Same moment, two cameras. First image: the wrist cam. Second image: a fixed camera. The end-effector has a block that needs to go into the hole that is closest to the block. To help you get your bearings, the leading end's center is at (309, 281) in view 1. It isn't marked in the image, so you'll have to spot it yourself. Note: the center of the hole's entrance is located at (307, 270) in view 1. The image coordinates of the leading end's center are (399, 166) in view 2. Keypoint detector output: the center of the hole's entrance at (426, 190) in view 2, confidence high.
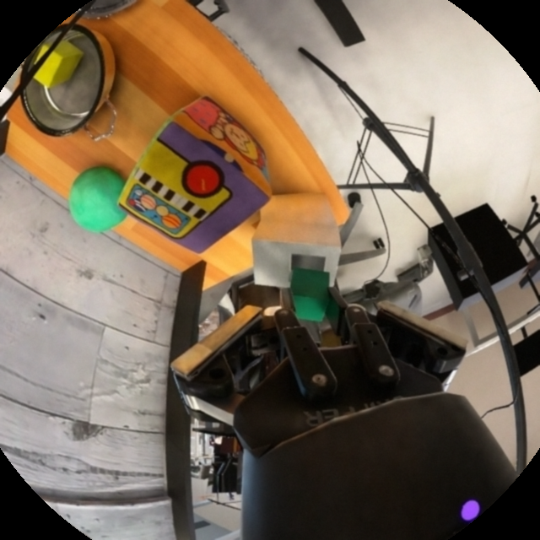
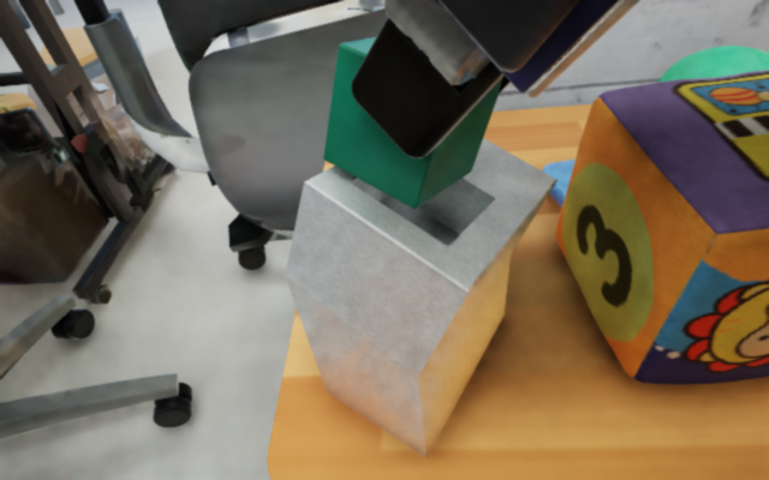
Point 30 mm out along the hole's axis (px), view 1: (305, 295)
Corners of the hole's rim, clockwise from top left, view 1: (289, 253), (328, 257), (323, 285), (288, 281)
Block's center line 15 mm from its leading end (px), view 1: (308, 294)
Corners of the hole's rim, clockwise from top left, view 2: (349, 182), (409, 146), (495, 198), (448, 246)
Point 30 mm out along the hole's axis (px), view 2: (469, 89)
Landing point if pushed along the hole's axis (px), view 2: (395, 177)
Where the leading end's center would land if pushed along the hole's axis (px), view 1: (309, 278)
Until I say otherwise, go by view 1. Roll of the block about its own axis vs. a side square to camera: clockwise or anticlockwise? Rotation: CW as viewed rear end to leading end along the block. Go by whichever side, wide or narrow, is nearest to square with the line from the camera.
Clockwise
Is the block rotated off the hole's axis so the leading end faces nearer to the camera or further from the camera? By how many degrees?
7° nearer
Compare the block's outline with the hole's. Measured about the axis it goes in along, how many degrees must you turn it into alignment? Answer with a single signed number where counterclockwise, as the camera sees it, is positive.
+3 degrees
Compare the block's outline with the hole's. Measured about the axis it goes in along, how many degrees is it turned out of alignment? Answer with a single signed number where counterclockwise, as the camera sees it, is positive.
-3 degrees
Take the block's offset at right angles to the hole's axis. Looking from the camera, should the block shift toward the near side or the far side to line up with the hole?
Near side
